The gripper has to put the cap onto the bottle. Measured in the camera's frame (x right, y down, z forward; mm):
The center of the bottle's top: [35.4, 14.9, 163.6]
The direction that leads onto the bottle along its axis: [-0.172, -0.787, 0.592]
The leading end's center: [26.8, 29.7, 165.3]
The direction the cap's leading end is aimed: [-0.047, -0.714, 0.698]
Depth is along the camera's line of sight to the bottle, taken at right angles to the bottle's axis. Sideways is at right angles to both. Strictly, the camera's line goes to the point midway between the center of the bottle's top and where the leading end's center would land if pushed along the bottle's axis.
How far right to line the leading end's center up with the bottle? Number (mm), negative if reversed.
+13

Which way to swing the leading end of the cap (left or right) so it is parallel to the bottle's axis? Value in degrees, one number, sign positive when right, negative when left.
-5

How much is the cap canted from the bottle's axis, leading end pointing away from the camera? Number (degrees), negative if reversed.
+9

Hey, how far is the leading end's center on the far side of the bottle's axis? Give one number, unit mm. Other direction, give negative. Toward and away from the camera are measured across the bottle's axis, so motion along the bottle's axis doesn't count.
+7
